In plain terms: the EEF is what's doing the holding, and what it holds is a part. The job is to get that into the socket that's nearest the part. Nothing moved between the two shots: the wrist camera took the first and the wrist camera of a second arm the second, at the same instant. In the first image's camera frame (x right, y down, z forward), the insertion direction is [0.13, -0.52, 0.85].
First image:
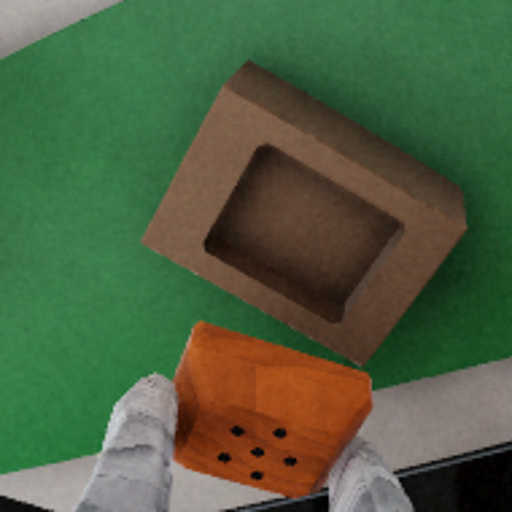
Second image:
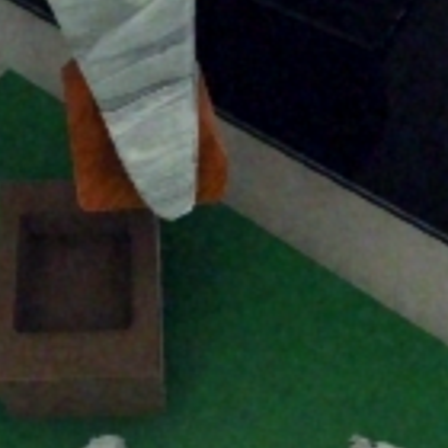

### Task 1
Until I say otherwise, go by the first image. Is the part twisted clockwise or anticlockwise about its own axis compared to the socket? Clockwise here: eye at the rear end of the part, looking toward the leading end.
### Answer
anticlockwise
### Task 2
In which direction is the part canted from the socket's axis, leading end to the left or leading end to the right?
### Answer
left
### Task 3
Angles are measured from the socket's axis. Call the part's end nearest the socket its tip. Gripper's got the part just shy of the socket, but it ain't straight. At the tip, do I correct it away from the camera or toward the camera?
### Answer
Away
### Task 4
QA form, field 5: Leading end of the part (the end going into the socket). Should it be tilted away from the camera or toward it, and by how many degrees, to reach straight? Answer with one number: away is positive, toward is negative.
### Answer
5°
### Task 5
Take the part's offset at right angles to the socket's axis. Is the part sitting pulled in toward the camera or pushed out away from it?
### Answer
Pushed out away from the camera, 26.4 mm.
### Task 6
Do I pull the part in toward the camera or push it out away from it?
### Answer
Pull it in toward the camera, 26.4 mm.
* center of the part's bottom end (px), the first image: (261, 395)
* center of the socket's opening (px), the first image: (301, 237)
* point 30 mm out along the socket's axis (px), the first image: (285, 288)
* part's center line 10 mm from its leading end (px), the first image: (259, 424)
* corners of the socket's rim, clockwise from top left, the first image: (261, 139), (409, 226), (338, 327), (199, 248)
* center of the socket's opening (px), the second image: (74, 269)
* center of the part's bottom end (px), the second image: (142, 153)
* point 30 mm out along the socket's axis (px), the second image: (52, 202)
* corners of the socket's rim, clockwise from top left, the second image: (19, 212), (131, 209), (133, 329), (12, 333)
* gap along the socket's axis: 37.5 mm
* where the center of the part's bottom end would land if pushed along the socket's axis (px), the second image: (152, 244)
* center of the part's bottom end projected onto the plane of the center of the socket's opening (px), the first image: (284, 320)
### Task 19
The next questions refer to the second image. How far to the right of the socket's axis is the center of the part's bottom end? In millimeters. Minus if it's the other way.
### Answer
26.2
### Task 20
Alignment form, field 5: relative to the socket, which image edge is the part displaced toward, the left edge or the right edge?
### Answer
Right edge
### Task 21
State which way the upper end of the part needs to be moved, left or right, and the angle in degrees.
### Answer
Left, 5 degrees
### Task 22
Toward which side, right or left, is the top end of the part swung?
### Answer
right
